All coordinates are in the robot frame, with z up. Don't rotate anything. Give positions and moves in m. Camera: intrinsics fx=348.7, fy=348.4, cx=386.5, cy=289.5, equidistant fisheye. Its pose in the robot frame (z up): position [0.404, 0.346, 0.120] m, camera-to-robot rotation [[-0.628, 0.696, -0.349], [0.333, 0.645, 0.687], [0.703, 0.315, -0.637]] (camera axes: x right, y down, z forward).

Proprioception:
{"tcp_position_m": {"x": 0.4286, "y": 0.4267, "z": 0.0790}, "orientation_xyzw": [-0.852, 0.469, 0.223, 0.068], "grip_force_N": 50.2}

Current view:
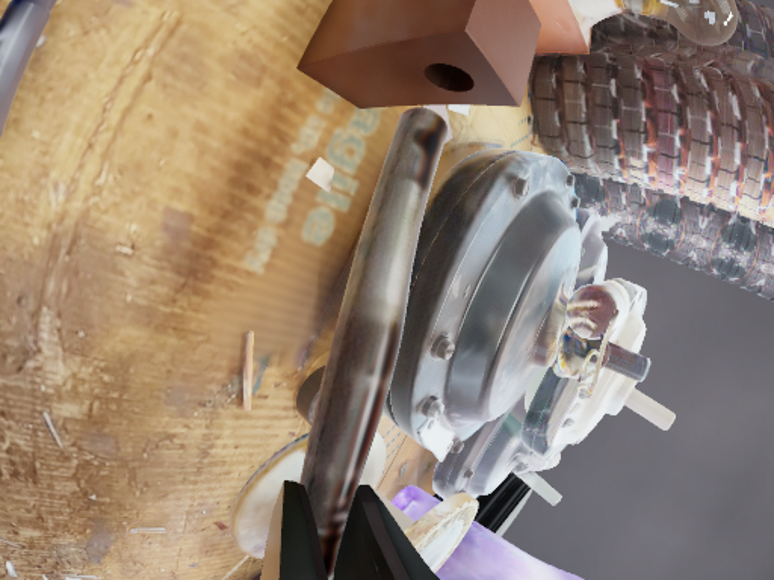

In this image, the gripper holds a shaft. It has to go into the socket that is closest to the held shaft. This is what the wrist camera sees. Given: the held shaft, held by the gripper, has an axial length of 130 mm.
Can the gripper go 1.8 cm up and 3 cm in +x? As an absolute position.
{"x": 0.4586, "y": 0.4267, "z": 0.0970}
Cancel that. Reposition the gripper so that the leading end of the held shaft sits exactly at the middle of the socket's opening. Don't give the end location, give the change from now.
{"x": -0.0142, "y": -0.0072, "z": 0.0016}
